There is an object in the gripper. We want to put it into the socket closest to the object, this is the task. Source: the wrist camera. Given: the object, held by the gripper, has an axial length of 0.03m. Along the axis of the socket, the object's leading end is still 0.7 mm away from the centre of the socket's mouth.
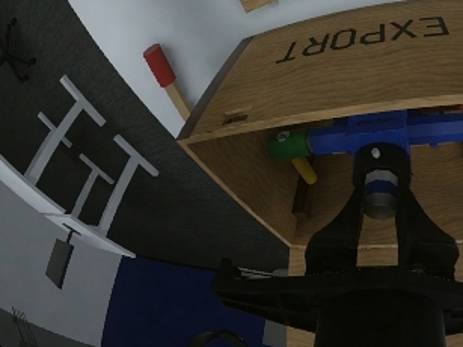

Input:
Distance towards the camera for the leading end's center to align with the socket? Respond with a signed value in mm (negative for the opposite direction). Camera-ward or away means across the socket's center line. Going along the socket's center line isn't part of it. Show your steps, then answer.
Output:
Leading end at (381, 177), socket at (381, 184)
Gap along the axis ≈ 0.7 mm
Pushed straight in, it lands at (381, 176)
Its miss has a component of 7.8 px nearer to the camera
Scale that way ≈ 0.74 px/mm
Offset = 7.8 / 0.74 = 10.5 mm
=> -10.5
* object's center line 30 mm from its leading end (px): (380, 213)
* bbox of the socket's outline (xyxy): [358, 171, 401, 195]
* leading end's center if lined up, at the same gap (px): (381, 184)
